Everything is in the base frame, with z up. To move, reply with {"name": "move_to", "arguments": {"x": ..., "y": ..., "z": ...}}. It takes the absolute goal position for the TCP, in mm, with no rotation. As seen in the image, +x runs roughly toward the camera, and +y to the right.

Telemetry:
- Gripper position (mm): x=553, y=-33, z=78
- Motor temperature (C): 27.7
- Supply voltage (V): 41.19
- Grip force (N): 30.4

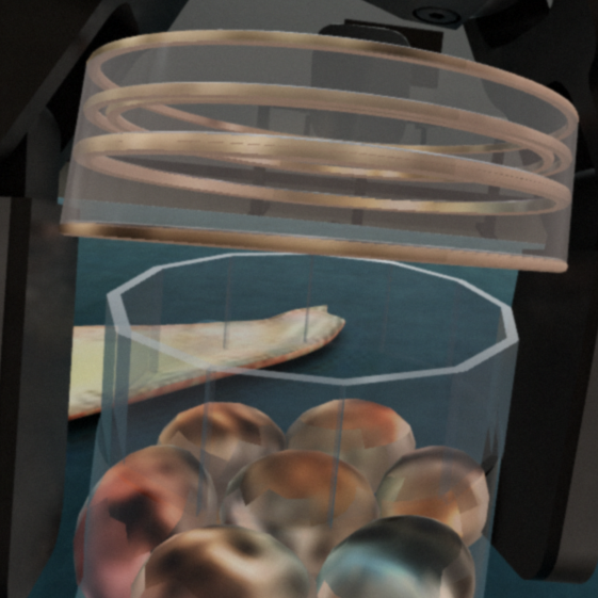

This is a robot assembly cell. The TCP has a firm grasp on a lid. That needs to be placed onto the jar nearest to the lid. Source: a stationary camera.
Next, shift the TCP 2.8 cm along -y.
{"name": "move_to", "arguments": {"x": 553, "y": -61, "z": 78}}
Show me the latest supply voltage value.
41.19 V
